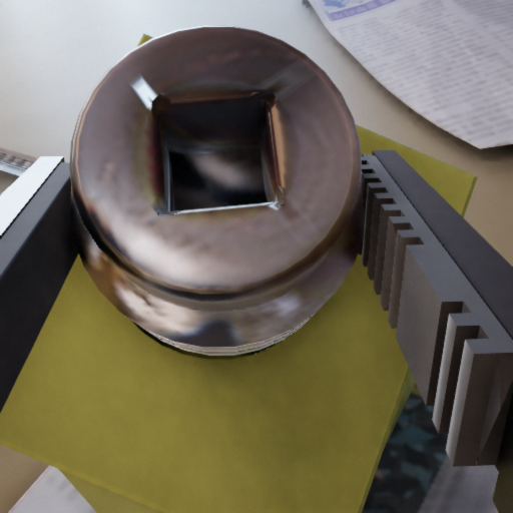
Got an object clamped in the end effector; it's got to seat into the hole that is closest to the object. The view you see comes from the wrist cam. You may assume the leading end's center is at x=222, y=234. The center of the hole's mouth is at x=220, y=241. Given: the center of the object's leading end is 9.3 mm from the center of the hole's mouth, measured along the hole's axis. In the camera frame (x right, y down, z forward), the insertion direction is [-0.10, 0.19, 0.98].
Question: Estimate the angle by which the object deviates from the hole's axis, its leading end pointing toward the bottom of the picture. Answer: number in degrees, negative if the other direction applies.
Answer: 1

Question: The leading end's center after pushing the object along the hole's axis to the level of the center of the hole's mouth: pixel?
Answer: x=220, y=245

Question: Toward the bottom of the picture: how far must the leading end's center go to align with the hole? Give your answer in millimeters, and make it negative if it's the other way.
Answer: -0.8

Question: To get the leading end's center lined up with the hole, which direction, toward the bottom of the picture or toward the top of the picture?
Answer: up

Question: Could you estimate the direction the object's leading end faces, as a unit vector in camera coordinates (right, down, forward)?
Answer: [-0.03, 0.22, 0.98]

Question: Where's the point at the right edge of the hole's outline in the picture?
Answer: x=334, y=243

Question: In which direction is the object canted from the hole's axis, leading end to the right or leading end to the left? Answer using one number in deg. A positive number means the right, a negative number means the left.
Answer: 3

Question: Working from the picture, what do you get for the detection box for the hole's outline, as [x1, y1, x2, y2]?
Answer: [101, 131, 334, 359]

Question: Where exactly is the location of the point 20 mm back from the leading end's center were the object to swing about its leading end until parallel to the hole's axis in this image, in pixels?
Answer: x=228, y=202
